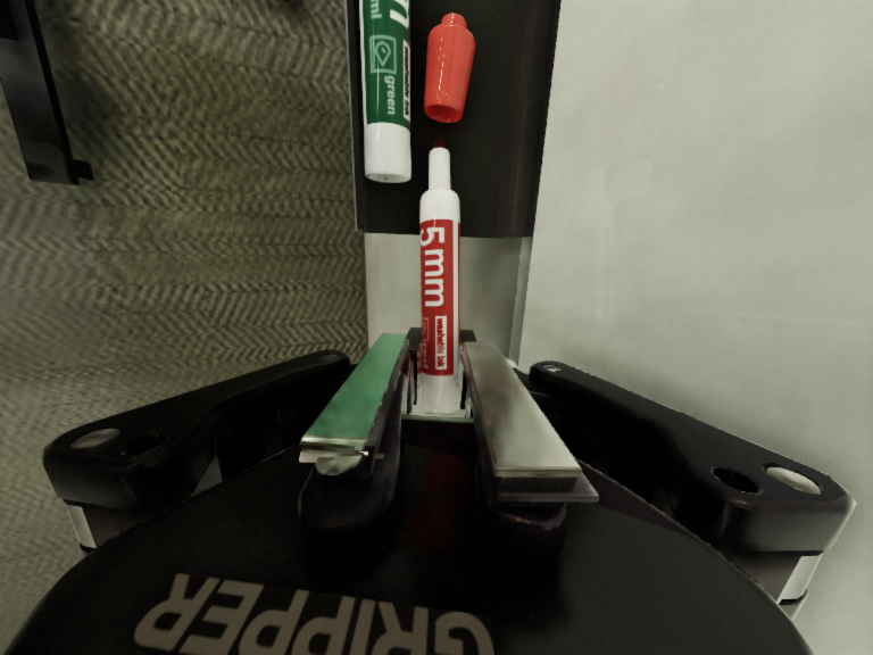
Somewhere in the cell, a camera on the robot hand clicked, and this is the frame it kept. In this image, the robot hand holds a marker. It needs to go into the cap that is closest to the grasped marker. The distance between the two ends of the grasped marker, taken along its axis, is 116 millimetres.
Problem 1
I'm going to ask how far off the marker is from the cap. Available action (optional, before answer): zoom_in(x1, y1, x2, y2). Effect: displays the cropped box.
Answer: zoom_in(350, 70, 500, 220)
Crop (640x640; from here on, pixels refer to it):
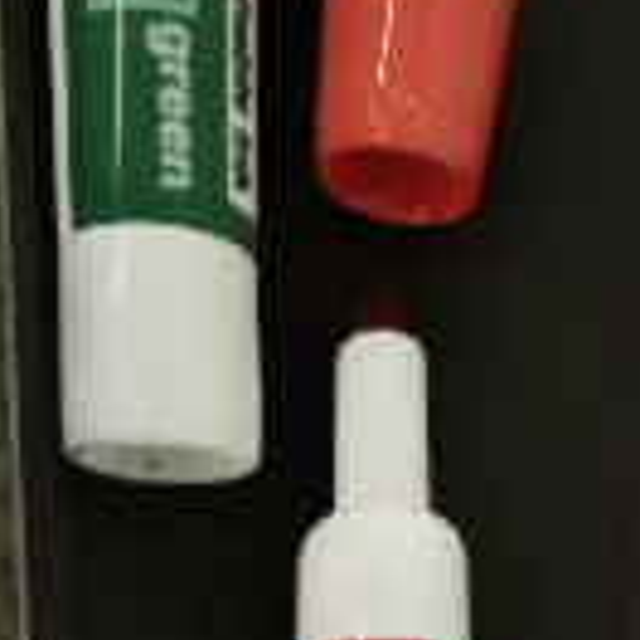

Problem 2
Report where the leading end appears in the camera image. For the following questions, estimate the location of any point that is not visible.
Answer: [380, 298]

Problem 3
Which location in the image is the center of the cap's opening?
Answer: [396, 187]

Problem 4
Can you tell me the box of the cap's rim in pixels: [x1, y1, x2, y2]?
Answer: [324, 149, 467, 222]

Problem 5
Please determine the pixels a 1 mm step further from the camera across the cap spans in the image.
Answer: 5.1

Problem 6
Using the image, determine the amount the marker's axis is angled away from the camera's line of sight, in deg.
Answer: 62°

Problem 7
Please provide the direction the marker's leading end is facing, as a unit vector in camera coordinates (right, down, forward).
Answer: [-0.01, -1.00, -0.09]

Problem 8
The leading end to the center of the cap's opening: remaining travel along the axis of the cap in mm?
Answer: 8 mm

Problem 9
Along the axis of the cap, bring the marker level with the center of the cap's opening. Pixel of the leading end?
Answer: [390, 211]

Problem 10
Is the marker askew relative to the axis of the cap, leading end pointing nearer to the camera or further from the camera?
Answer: Further

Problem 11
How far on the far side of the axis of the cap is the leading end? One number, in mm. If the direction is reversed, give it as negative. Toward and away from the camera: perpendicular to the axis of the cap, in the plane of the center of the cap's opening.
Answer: 5

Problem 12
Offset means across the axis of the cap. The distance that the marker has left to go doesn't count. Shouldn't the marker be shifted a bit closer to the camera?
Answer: Yes

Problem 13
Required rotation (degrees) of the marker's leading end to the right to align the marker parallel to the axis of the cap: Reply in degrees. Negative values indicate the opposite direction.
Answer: 8

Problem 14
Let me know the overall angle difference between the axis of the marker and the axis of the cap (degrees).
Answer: 13°
